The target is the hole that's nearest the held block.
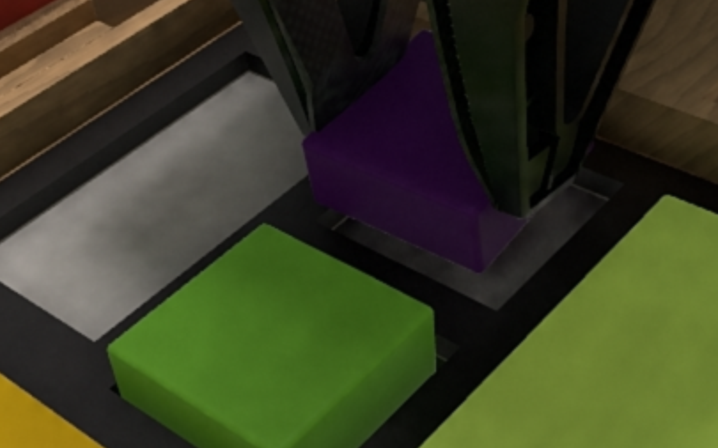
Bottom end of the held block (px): (453, 175)
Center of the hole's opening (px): (469, 202)
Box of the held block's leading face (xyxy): [312, 88, 595, 278]
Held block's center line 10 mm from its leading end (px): (446, 118)
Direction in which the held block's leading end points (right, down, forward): [0.16, 0.69, 0.71]
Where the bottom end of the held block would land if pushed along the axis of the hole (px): (454, 192)
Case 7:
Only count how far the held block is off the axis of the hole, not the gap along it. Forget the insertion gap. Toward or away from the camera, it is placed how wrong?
Too far away from the camera
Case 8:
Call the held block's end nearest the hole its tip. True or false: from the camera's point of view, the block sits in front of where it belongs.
False
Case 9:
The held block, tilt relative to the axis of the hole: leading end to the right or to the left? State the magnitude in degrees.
Right, 4°
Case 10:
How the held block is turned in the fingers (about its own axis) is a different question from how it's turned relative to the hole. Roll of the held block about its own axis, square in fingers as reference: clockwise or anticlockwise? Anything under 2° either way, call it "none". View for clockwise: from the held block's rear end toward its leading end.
none
